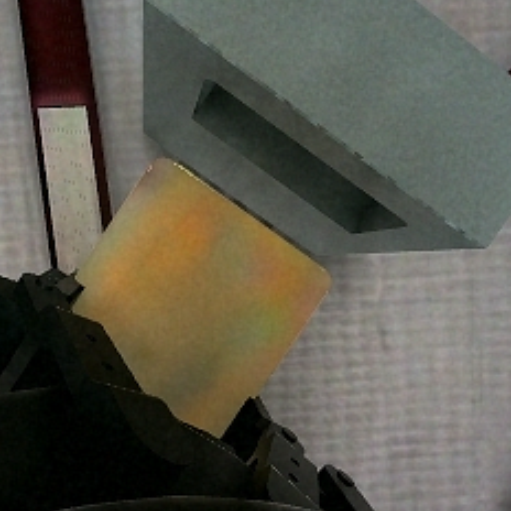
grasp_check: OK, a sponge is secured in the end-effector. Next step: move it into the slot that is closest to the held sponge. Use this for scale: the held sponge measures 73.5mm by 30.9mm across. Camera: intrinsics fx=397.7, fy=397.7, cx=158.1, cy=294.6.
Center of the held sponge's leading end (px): [240, 219]
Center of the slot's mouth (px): [289, 166]
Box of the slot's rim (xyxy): [191, 75, 411, 234]
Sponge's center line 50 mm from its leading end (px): [163, 333]
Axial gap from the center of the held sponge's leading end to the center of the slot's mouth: 2.33 cm
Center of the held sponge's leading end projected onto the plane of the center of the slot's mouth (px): [277, 165]

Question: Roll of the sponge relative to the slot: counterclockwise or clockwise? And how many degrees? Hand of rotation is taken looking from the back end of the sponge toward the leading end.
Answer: Clockwise, 2°

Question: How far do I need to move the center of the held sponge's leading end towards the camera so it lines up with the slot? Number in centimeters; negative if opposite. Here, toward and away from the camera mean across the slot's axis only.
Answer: 0.49

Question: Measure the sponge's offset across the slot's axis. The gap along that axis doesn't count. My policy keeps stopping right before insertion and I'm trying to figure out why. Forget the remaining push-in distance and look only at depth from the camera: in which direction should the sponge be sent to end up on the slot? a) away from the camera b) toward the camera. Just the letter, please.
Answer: b

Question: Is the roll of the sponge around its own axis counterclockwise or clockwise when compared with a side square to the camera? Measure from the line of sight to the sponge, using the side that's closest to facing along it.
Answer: Clockwise

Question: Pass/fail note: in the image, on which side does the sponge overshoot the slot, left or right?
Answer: Left

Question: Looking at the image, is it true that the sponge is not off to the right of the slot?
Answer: Yes
